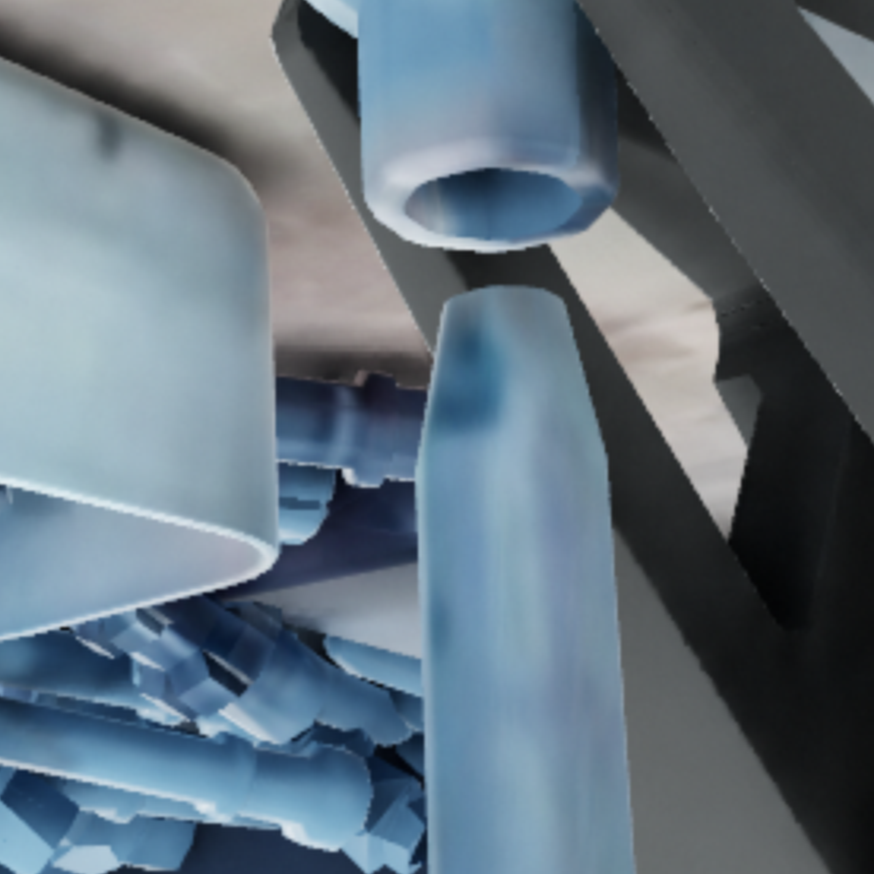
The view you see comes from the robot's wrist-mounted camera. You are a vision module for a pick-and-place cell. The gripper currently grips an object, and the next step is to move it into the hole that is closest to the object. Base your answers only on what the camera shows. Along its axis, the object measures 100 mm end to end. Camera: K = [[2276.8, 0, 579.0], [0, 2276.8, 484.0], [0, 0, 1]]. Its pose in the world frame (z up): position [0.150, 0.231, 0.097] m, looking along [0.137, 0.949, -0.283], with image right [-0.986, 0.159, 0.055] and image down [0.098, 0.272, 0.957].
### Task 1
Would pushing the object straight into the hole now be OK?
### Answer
No. Move the object 7.0 mm further from the camera. Then guide it straight in.
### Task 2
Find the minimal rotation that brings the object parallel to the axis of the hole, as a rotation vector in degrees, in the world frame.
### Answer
[0, 0, 0]
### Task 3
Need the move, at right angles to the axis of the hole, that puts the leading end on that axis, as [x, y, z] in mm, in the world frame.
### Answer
[1.5, 6.9, 0.0]
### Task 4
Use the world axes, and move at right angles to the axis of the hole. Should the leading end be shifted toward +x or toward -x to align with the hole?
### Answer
+x
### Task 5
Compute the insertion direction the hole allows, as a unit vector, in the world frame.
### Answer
[0.00, 0.00, -1.00]
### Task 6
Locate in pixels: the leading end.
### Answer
(502, 308)
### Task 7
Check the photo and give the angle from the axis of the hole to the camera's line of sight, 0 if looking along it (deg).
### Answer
66 degrees
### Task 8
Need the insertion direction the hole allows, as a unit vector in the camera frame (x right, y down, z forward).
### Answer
[-0.06, -0.96, 0.28]
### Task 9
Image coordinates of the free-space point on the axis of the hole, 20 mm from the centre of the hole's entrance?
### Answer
(508, 529)
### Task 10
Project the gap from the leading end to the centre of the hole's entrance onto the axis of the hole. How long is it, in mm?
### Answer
9.3 mm
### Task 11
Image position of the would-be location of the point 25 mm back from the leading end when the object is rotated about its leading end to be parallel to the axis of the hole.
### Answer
(524, 756)
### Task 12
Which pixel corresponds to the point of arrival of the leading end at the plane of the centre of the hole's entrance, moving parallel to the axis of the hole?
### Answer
(495, 154)
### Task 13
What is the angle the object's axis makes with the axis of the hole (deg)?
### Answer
0 degrees
